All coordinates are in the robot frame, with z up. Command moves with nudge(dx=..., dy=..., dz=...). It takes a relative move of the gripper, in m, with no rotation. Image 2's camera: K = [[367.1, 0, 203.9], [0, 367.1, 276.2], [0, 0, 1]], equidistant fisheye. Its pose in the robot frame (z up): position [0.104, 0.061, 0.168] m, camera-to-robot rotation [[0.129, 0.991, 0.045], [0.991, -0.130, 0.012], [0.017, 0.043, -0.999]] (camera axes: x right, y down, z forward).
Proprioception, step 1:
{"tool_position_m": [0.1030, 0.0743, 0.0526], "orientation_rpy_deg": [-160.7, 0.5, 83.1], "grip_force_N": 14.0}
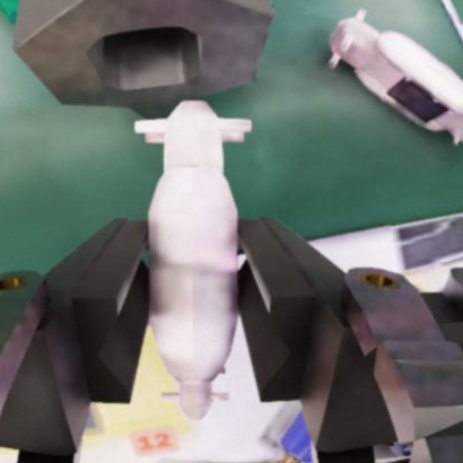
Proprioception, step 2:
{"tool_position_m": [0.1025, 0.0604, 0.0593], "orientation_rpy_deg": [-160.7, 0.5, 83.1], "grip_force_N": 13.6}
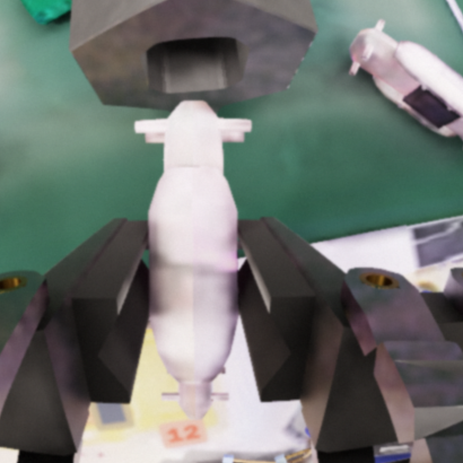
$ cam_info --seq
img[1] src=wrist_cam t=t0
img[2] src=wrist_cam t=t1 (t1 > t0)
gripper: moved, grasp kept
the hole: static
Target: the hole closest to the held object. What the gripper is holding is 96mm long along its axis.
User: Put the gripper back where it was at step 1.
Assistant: nudge(dx=0.0005, dy=0.0139, dz=-0.0067)

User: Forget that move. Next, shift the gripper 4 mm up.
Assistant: nudge(dx=0.0000, dy=0.0000, dz=0.0040)
